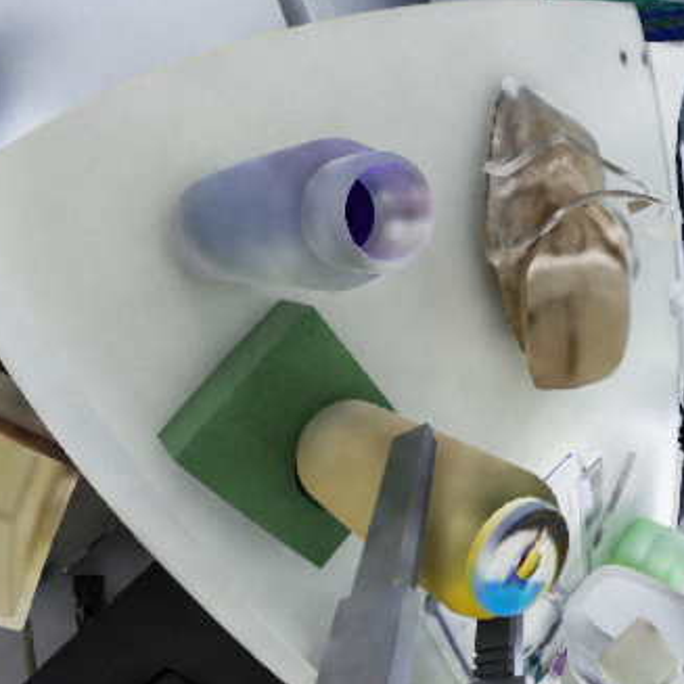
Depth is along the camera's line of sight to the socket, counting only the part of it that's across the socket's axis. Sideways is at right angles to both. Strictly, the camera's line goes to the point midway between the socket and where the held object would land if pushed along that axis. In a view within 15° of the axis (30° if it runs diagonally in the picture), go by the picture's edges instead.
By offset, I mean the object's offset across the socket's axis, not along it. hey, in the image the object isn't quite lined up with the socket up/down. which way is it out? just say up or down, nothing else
up
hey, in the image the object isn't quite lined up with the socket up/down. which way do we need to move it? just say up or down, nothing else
down
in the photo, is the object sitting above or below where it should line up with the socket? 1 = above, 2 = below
1
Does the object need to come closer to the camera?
No.
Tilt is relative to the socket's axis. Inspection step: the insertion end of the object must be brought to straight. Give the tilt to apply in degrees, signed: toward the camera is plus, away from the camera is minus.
10°
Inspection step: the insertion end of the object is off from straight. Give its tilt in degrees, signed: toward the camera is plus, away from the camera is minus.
-10°
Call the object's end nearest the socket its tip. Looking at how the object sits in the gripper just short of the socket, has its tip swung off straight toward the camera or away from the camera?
Its tip has swung 10° away from the camera.
